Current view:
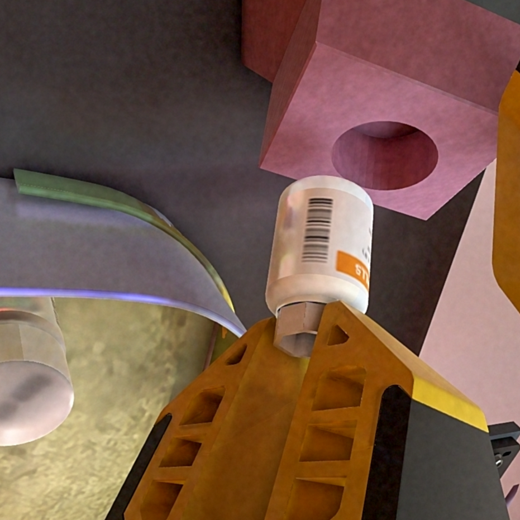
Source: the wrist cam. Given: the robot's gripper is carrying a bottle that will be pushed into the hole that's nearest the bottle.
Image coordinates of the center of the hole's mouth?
(383, 158)

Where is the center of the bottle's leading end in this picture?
(326, 204)

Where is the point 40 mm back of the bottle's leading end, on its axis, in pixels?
(312, 338)

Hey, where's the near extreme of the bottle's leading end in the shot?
(327, 172)

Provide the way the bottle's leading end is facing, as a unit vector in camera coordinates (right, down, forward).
[0.11, -0.91, 0.41]

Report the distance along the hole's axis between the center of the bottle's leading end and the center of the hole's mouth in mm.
20.3 mm

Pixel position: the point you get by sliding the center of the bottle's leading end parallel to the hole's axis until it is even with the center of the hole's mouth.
(333, 144)

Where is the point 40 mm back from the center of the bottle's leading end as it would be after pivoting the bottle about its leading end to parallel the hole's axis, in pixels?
(309, 342)

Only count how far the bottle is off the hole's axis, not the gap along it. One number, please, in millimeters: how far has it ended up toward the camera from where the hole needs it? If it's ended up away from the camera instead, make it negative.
+4.6 mm

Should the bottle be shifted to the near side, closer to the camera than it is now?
No

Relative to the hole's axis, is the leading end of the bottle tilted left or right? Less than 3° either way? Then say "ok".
ok

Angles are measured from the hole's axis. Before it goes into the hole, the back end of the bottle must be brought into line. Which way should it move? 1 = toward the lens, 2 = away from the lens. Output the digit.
2
